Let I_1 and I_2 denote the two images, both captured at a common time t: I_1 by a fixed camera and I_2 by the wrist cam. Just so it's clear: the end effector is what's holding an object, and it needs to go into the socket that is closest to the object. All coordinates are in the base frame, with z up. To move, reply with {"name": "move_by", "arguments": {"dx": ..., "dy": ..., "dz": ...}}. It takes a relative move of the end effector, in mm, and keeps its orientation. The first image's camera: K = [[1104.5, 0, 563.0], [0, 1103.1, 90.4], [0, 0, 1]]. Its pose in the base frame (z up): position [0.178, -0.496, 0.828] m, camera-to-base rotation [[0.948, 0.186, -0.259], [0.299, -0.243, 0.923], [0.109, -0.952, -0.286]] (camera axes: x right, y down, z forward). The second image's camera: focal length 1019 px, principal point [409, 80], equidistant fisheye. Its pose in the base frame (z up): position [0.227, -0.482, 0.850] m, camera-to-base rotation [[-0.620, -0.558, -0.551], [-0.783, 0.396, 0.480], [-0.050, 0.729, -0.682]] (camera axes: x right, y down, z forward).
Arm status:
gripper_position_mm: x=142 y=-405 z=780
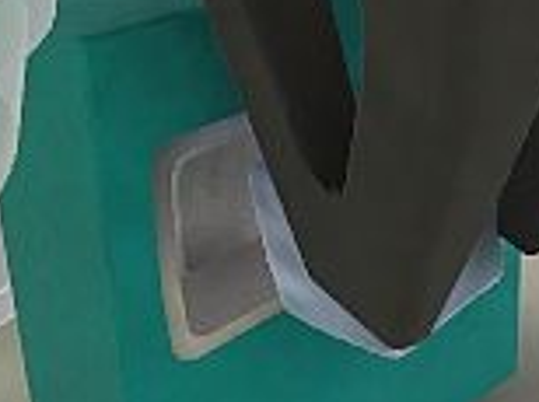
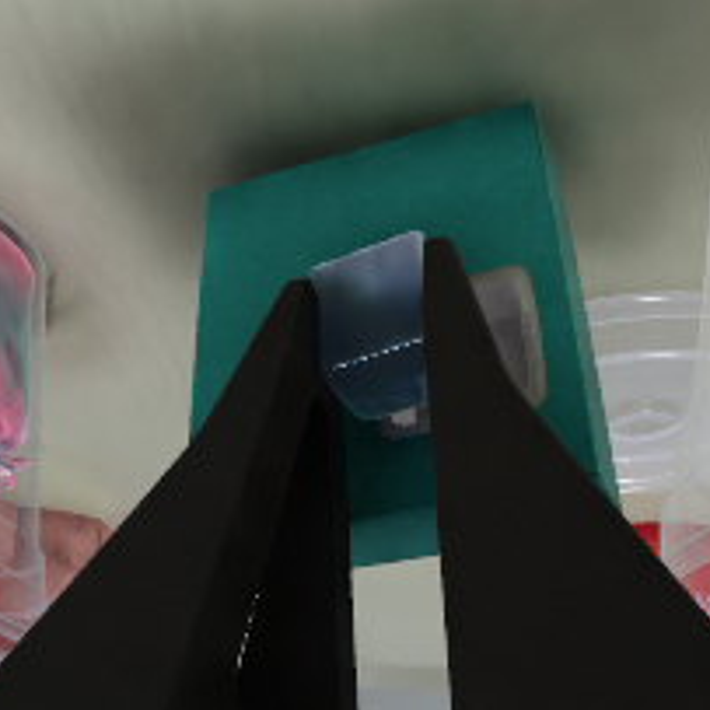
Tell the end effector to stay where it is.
{"name": "move_by", "arguments": {"dx": 0, "dy": 0, "dz": 0}}
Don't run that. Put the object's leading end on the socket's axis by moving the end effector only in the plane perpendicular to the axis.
{"name": "move_by", "arguments": {"dx": -2, "dy": -5, "dz": -1}}
